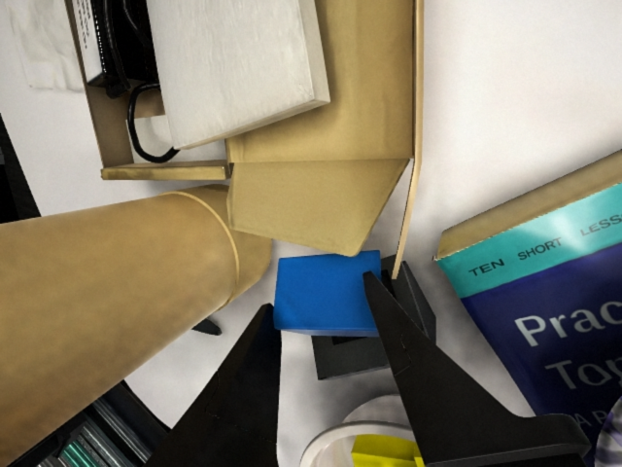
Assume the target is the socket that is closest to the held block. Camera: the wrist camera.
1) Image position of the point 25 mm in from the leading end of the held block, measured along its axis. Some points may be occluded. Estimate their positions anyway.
[327, 291]

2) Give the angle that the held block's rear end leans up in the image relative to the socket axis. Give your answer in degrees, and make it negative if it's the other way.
-0.9

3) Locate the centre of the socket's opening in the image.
[360, 306]

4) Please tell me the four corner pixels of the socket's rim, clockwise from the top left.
[322, 288], [387, 268], [405, 327], [333, 345]

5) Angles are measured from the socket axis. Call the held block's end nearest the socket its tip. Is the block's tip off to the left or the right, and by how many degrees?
The left, 1.9°

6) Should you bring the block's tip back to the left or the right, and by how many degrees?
The right, 1.9°

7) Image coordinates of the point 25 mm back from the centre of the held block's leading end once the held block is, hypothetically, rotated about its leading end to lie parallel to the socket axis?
[325, 290]

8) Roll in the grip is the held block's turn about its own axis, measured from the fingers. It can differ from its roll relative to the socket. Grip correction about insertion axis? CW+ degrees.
-15.2°

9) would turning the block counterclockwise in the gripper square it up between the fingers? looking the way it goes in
yes

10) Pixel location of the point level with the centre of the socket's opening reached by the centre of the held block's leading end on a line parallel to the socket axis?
[356, 311]

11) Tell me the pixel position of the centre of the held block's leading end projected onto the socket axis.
[347, 297]

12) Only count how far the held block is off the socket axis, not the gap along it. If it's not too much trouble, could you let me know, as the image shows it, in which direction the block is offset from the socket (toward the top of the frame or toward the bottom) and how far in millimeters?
Toward the bottom of the frame, 2.3 mm

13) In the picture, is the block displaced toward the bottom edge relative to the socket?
Yes

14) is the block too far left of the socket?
yes

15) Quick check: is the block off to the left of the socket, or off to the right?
It's off to the left.

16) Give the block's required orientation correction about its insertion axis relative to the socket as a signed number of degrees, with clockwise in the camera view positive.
-14.1°

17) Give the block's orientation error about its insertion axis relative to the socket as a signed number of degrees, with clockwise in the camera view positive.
14.1°

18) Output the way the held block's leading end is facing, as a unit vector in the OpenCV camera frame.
[0.38, 0.39, 0.84]

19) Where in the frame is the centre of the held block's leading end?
[343, 302]

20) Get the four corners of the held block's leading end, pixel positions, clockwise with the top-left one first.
[312, 273], [377, 269], [380, 337], [309, 335]

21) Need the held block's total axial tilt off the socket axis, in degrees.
2.1°
